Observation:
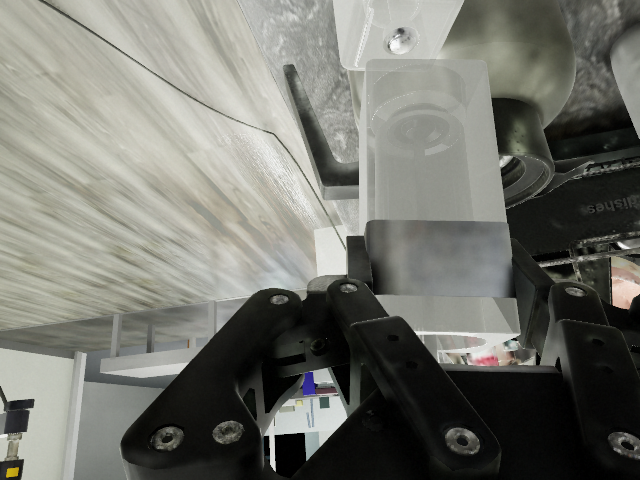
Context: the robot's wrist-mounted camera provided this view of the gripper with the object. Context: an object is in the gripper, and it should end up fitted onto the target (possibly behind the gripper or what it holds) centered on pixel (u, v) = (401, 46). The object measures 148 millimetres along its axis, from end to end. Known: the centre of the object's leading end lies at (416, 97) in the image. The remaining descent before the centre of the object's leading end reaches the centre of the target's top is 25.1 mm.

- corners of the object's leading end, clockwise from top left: (365, 57), (488, 58), (456, 129), (358, 128)
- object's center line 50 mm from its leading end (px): (422, 202)
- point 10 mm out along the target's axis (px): (405, 64)
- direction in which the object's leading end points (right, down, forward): [0.03, -0.93, 0.36]
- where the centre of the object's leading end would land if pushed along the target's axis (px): (407, 52)
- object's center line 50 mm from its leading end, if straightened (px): (436, 200)
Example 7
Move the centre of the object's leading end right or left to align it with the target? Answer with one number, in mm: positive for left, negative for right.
2
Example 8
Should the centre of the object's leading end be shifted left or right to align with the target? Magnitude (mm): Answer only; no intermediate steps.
left, 2 mm
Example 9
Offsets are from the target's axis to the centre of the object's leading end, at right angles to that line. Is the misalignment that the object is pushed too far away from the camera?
Yes
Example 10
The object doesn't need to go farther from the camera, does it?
No, it doesn't.
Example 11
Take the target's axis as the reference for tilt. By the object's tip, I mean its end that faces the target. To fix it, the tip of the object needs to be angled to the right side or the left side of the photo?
It needs to be angled to the left side.
